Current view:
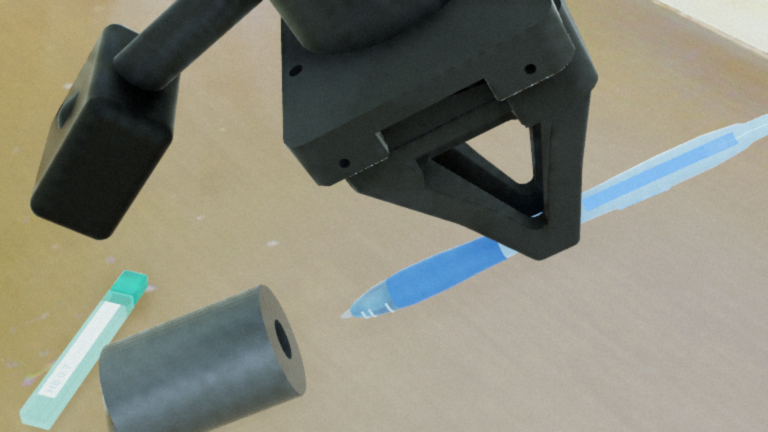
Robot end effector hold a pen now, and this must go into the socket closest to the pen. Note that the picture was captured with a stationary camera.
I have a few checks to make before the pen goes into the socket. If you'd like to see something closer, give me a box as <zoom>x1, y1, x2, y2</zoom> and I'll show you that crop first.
<zoom>160, 162, 430, 432</zoom>
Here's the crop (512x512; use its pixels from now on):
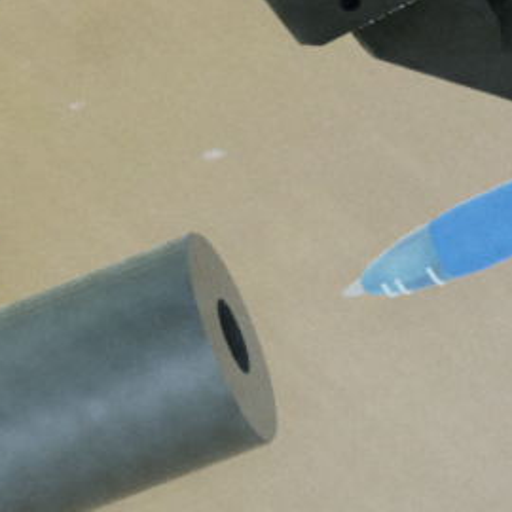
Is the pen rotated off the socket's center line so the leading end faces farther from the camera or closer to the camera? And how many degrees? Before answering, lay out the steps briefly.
If it were straight, the pen would be seen about 81° from end-on
It's seen about 71° from end-on
Its tail end leans 81 - 71 = 10° closer to the camera, so its leading end points farther from the camera
=> Farther, 10 deg
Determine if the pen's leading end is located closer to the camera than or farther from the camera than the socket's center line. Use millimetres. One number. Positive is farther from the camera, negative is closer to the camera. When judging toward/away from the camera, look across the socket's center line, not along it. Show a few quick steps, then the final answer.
Leading end at (344, 294), socket at (233, 336)
Gap along the axis ≈ 18.6 mm
Pushed straight in, it lands at (241, 334)
Its miss has a component of 8.1 px farther from the camera
Scale that way ≈ 1.27 px/mm
Offset = 8.1 / 1.27 = 6.4 mm
=> 6.4
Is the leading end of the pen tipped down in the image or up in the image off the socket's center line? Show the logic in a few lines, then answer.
Leading end at (344, 294)
20 mm back along its center line: (449, 246)
If it were straight, that would be at (455, 251)
The difference has a component of 6.4 px up in the image
At about 6.07 px/mm, that's 6.4 / 6.07 = 1.1 mm
Its tail end leans asin(1.1 / 20) = 3° that way, so its leading end points down in the image
=> Down
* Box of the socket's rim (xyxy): [217, 298, 249, 373]
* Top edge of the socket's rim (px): (219, 298)
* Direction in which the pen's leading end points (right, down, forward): [-0.87, 0.42, 0.25]
